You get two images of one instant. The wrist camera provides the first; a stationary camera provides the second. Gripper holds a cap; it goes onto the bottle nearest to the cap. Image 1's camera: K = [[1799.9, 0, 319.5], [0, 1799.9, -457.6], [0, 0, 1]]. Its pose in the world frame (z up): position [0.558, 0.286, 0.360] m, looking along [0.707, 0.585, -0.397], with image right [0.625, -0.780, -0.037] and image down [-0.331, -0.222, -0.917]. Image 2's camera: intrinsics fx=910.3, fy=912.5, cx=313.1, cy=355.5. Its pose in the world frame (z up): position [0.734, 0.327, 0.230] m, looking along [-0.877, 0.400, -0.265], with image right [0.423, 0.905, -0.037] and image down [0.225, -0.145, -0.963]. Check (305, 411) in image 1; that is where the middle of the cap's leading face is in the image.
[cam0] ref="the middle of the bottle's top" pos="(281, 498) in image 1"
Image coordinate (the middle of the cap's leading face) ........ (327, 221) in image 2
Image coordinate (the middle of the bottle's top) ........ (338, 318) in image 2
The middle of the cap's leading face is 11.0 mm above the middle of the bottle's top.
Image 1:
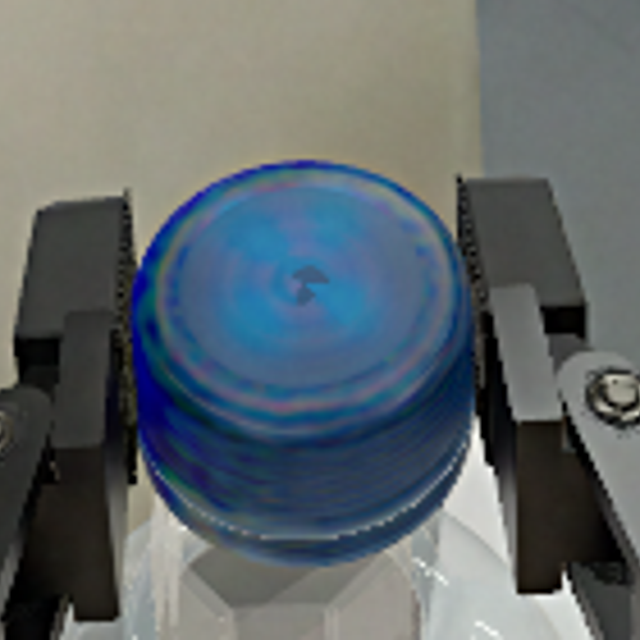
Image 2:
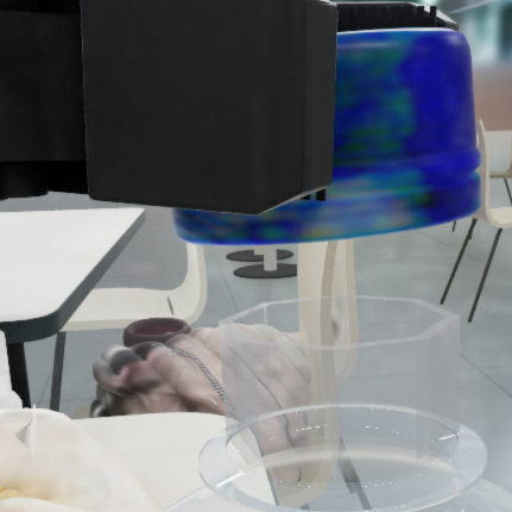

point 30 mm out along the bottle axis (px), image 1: (266, 260)
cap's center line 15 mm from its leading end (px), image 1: (301, 298)
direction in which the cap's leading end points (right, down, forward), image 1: [0.02, 0.89, 0.45]
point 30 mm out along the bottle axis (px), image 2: (329, 26)
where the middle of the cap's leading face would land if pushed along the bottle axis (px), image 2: (330, 324)
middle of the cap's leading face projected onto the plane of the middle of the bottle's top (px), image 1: (310, 494)

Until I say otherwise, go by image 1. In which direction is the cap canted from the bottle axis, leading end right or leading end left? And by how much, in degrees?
left, 1°

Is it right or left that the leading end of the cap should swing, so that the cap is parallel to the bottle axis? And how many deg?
right, 1°

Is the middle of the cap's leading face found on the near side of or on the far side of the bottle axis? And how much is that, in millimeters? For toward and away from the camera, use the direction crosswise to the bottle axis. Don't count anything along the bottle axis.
far side, 0.2 mm

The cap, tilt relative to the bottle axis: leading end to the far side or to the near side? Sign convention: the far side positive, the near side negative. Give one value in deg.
3
